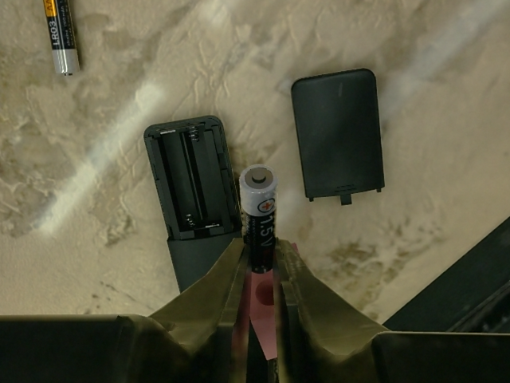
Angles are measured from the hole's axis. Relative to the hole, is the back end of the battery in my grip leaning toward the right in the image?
Yes
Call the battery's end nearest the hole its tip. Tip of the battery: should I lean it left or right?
Right.
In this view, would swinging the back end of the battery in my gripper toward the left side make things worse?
No
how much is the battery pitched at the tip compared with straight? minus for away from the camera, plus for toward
-3°
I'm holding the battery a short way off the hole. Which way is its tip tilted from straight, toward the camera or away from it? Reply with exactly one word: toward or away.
away
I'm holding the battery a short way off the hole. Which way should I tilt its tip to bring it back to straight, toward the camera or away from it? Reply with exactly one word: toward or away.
toward
